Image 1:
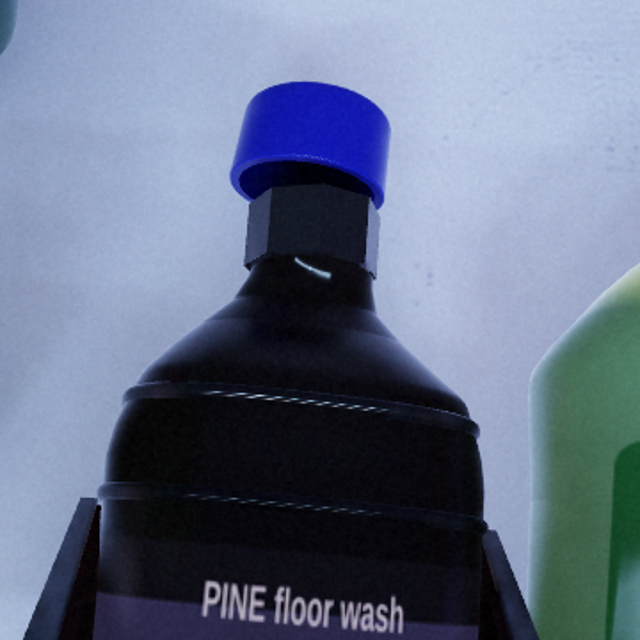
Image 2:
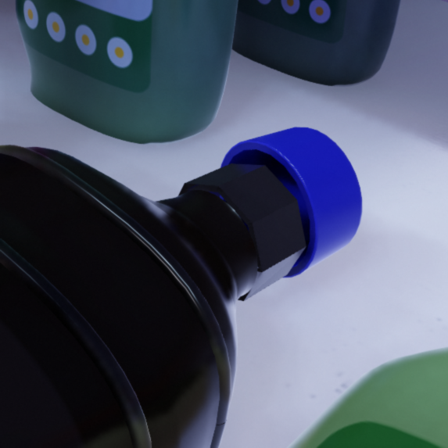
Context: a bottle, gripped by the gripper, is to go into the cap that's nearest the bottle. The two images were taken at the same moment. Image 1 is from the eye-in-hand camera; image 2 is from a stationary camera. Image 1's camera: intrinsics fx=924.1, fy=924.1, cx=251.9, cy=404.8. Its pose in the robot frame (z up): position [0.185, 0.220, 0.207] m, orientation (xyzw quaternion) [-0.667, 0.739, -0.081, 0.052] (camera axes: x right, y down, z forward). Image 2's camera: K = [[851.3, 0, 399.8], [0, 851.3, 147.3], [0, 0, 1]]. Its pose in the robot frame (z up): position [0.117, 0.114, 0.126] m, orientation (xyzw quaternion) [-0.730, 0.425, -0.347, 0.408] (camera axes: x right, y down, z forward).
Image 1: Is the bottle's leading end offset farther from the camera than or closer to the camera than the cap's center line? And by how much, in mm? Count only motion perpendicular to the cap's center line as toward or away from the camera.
0.4 mm closer
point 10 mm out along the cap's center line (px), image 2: (230, 225)
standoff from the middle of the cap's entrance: 3.8 mm
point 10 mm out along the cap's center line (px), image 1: (298, 236)
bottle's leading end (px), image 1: (314, 209)
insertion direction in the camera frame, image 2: [0.63, -0.27, 0.73]
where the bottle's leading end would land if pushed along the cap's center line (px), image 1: (317, 192)
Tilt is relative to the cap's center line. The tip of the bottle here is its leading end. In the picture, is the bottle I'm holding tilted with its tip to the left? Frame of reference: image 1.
Yes
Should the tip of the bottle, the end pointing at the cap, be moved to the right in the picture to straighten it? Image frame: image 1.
Yes
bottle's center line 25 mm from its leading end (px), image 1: (305, 326)
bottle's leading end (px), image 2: (259, 218)
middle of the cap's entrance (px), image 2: (264, 210)
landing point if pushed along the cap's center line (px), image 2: (272, 213)
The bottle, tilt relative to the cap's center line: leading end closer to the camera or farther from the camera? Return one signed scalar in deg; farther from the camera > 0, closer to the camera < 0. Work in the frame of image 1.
0.3
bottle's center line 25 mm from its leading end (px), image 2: (171, 263)
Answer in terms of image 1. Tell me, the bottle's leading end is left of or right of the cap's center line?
right
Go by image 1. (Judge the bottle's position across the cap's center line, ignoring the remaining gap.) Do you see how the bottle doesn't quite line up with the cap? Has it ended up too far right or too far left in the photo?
It's ended up too far right.
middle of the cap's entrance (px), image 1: (306, 191)
